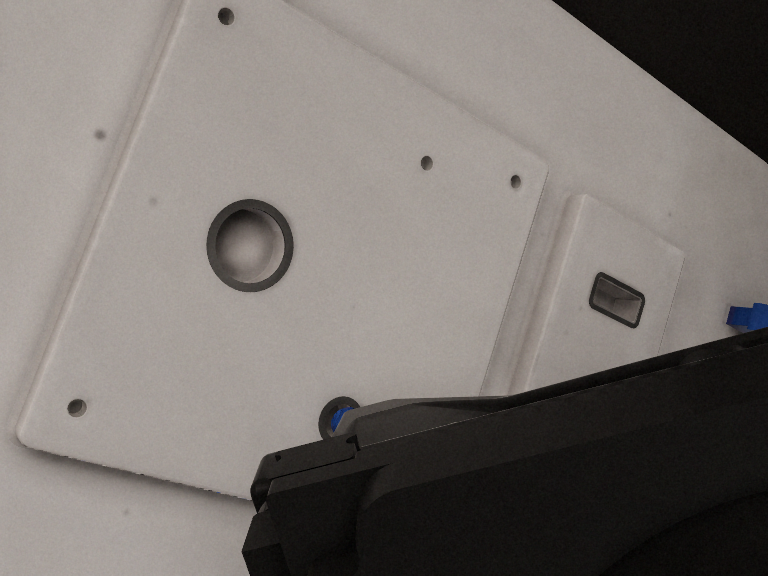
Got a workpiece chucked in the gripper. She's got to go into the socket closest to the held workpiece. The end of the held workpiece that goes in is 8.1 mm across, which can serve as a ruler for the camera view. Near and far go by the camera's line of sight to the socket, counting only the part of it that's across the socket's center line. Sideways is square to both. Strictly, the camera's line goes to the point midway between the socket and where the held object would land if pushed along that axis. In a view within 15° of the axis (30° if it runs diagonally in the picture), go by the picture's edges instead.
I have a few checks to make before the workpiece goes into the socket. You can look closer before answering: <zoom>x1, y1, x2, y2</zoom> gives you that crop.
<zoom>300, 380, 400, 480</zoom>
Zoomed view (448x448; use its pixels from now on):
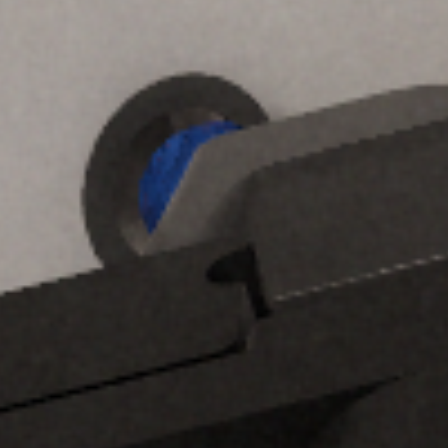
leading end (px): (212, 192)
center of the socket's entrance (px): (184, 186)
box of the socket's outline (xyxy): [113, 107, 253, 266]
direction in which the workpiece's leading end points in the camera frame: [-0.29, -0.07, 0.95]
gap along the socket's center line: 3 mm
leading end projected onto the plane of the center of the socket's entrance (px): (182, 180)

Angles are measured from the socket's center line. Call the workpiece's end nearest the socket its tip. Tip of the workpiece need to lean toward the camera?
Yes

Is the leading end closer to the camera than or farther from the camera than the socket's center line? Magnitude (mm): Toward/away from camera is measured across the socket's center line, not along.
0 mm

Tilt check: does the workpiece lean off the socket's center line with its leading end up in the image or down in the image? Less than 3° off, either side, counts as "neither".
up

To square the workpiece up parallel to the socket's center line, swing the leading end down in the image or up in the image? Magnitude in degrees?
7.1° down
